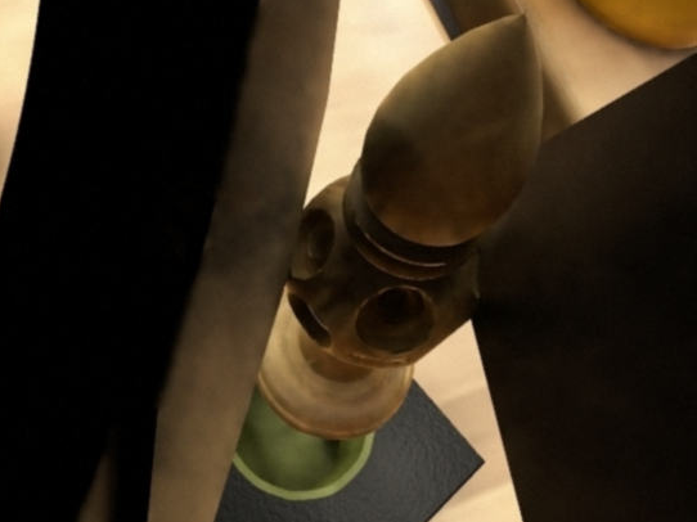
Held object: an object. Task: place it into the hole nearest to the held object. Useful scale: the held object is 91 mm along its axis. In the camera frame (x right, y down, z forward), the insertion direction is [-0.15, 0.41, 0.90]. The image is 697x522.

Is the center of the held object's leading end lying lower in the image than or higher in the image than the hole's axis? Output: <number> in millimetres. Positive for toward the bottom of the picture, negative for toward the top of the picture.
-6
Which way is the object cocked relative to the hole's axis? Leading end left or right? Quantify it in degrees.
4.1° right
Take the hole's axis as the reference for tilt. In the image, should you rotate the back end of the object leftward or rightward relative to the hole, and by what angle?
Rightward, 4.1°
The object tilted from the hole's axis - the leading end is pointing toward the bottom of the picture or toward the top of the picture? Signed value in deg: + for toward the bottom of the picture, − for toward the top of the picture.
1.3
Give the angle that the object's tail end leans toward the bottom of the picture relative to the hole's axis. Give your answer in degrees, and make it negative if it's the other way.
-1.3
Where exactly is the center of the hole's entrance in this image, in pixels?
(297,414)
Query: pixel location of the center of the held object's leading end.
(330,359)
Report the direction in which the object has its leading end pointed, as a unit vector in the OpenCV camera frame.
[-0.08, 0.43, 0.90]
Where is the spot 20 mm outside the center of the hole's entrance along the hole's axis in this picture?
(315,398)
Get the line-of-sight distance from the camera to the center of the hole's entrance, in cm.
15.3 cm
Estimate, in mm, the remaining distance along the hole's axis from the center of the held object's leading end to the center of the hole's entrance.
Unclear when looking along the axis: probably 19 to 35 mm. A side view would settle it.
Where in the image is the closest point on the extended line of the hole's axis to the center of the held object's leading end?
(322,391)
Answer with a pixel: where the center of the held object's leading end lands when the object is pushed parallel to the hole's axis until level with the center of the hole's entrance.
(304,386)
